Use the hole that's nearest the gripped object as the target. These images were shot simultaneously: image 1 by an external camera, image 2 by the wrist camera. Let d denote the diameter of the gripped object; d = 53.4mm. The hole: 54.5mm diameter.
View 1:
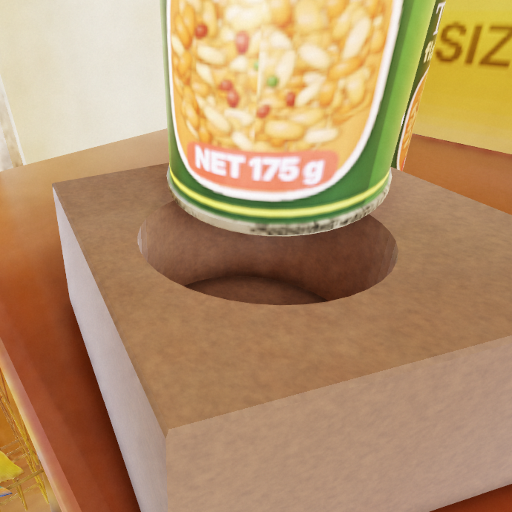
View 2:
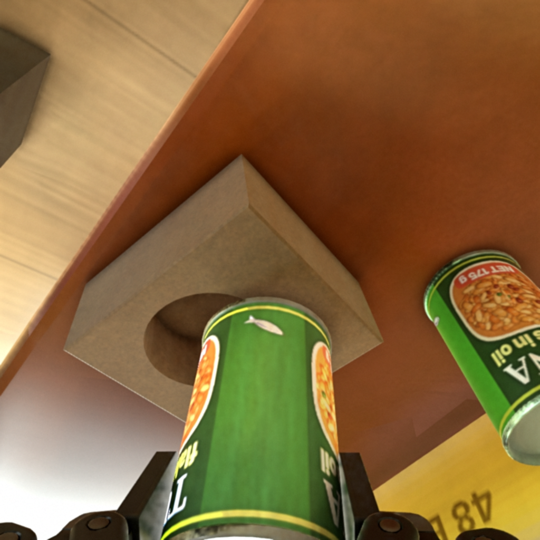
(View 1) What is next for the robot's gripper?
Tilt the gripped object's back end 8.6° to the far side, pivoting on its leading end. Shift the gripped object 1.6 mm left and 23.6 mm to the near side. Then push it straight in.
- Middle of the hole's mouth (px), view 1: (258, 233)
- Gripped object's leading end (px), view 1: (270, 176)
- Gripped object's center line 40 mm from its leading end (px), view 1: (286, 3)
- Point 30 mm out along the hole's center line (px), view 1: (271, 94)
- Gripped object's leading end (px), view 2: (266, 345)
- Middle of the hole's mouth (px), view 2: (210, 343)
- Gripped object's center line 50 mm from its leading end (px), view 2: (259, 454)
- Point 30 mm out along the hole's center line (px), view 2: (210, 401)
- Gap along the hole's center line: 4.6 mm
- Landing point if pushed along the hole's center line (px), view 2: (265, 337)
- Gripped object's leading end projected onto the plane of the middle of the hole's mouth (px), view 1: (269, 192)
